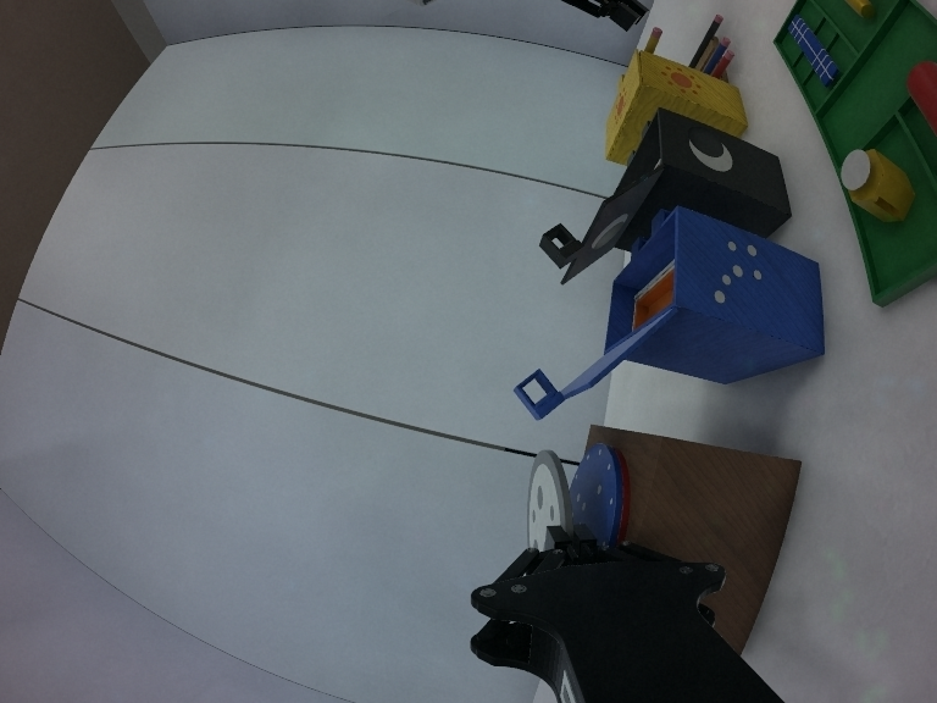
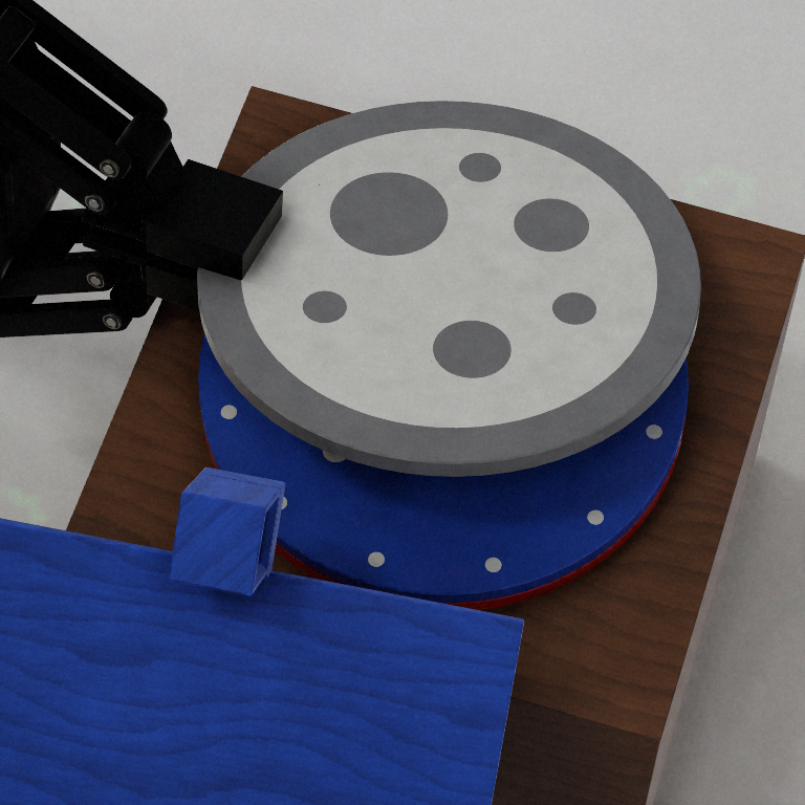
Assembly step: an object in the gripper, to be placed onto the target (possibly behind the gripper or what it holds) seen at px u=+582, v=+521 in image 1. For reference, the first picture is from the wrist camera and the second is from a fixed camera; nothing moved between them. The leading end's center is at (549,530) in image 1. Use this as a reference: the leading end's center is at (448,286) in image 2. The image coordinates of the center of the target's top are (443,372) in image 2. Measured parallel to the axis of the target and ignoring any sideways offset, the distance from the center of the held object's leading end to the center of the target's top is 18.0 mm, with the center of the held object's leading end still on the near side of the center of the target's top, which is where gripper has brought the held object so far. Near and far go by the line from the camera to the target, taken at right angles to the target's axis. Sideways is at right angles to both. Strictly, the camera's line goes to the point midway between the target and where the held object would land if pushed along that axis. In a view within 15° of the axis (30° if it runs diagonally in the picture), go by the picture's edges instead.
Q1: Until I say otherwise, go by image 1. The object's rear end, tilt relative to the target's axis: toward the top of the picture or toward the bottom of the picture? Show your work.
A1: Leading end at (549,530)
10 mm back along its center line: (531,531)
If it were straight, that would be at (532,527)
The difference has a component of 3.9 px toward the bottom of the picture
At about 1.77 px/mm, that's 3.9 / 1.77 = 2.2 mm
Its rear end leans asin(2.2 / 10) = 13° that way, so its leading end points toward the top of the picture
Final answer: Down

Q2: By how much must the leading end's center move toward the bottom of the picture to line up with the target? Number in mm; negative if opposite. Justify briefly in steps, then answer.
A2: Leading end at (549,530), target at (582,521)
Gap along the axis ≈ 18.0 mm
Pushed straight on, it lands at (579,535)
Its miss has a component of 13.9 px toward the bottom of the picture
Scale that way ≈ 1.74 px/mm
Offset = 13.9 / 1.74 = 8.0 mm
Final answer: -8.0

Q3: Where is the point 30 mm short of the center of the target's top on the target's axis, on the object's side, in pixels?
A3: (531,513)

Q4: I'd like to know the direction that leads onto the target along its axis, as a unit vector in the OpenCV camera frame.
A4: [0.97, 0.22, -0.04]

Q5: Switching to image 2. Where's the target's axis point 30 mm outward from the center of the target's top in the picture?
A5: (447,289)

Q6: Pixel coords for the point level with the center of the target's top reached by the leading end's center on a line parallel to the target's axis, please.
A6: (446,335)

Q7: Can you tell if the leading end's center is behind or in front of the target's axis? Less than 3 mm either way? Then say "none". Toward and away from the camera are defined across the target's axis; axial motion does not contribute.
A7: Behind

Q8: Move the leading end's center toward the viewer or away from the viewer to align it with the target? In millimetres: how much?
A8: 8.0 mm toward
